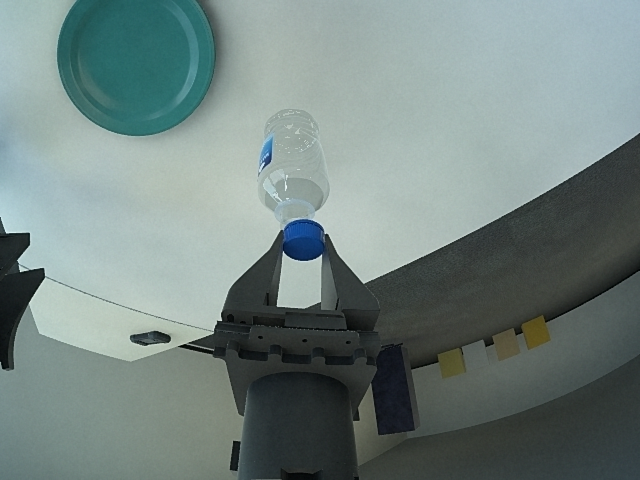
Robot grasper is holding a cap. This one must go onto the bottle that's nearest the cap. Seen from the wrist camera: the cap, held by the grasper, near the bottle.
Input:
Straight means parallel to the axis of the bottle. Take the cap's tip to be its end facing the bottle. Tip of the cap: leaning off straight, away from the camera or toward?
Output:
Away

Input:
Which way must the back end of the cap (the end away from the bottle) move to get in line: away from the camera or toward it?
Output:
Away from the camera

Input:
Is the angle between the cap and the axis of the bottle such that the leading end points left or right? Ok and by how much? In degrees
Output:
4° right

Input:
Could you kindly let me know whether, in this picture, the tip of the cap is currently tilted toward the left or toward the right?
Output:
The tip is tilted toward the right.

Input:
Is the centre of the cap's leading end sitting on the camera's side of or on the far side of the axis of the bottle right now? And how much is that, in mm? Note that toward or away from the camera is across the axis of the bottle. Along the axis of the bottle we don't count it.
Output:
3 mm to the camera's side

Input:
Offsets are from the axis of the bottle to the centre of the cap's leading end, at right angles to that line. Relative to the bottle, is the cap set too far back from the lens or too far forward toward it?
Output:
Too far forward toward the lens, 3 mm.
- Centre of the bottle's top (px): (295, 226)
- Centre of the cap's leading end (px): (303, 233)
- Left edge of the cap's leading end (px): (283, 233)
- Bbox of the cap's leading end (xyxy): [283, 218, 324, 245]
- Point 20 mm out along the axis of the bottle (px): (296, 248)
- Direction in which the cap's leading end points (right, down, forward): [-0.03, -0.78, 0.63]
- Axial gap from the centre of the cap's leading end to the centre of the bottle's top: 9 mm
